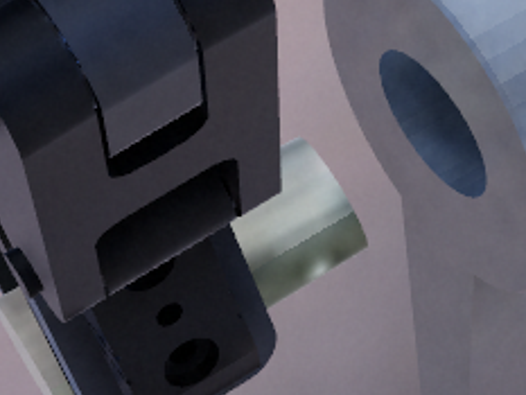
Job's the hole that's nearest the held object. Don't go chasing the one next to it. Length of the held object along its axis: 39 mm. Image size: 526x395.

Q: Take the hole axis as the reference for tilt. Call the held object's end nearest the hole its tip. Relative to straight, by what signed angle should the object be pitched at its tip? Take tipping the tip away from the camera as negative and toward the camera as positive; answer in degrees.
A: -10°
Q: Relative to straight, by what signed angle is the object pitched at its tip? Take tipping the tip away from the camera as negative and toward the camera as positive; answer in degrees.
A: +10°
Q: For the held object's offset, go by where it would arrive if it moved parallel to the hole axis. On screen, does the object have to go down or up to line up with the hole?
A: Up
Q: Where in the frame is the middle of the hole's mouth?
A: x=432, y=124
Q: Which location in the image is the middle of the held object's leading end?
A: x=332, y=192
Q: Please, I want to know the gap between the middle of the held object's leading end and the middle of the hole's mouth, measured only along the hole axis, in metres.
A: 0.0142 m
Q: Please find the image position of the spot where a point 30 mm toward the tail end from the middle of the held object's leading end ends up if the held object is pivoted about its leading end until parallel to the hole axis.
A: x=108, y=320
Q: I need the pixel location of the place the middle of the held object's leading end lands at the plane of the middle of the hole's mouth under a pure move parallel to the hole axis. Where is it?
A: x=433, y=134
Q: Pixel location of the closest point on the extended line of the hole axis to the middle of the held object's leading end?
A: x=330, y=181
